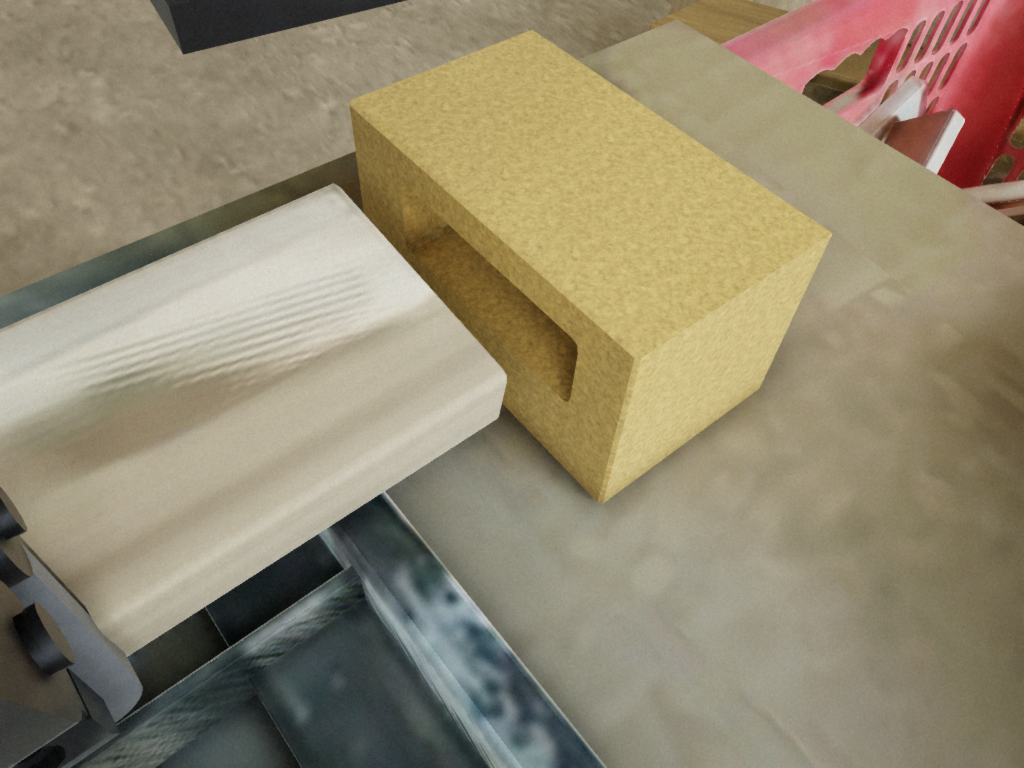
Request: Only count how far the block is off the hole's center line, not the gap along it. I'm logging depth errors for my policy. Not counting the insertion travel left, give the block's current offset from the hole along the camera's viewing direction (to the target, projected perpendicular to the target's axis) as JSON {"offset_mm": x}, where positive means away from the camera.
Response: {"offset_mm": -4.6}
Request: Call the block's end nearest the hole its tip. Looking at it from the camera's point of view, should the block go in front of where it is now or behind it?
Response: behind
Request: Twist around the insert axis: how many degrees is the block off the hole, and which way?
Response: 7°, clockwise
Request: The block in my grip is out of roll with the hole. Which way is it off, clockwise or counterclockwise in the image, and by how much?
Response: Clockwise, by 7°.
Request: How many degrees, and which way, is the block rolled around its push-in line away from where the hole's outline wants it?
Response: 7° clockwise.
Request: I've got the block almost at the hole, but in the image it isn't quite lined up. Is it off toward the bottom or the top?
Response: top
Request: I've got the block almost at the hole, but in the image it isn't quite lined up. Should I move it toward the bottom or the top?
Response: bottom
